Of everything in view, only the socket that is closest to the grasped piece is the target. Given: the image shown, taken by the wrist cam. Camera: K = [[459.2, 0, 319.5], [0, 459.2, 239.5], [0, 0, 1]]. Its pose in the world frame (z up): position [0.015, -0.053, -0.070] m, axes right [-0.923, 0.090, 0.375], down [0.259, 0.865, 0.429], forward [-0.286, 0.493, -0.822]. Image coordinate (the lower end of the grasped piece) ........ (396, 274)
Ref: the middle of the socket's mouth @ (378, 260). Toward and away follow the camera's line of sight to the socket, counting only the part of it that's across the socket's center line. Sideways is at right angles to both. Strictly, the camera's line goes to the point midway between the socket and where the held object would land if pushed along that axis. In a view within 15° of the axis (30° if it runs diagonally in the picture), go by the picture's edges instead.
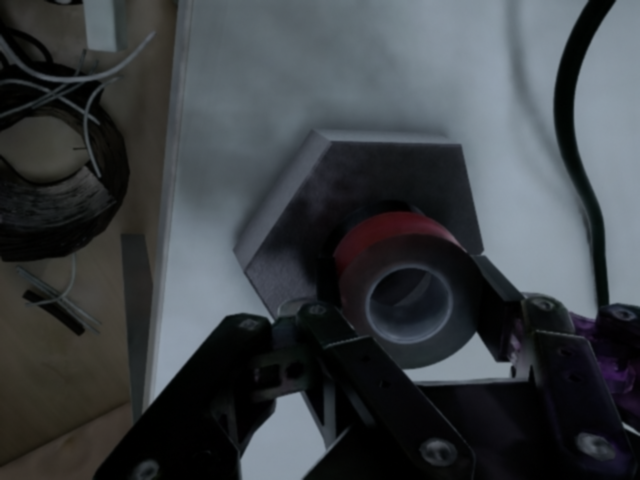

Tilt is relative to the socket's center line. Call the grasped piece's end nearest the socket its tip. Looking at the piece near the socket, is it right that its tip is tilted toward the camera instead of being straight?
No
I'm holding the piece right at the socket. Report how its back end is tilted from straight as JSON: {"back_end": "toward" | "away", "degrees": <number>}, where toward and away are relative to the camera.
{"back_end": "toward", "degrees": 20.0}
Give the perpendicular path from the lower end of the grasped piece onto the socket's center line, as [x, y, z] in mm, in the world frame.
[0.9, 0.6, 0.0]
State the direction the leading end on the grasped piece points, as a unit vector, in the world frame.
[-0.34, 0.17, -0.93]
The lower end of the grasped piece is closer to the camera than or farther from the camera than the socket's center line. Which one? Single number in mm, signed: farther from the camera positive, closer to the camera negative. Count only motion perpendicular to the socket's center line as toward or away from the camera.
0.0
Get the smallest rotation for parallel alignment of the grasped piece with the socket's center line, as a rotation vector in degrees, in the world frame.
[-10, -20, 0]
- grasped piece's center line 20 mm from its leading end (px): (407, 298)
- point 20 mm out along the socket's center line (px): (403, 285)
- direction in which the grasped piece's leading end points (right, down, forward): [-0.02, -0.34, 0.94]
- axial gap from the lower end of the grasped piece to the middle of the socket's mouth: 13.4 mm
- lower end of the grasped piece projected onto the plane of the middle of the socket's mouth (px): (380, 258)
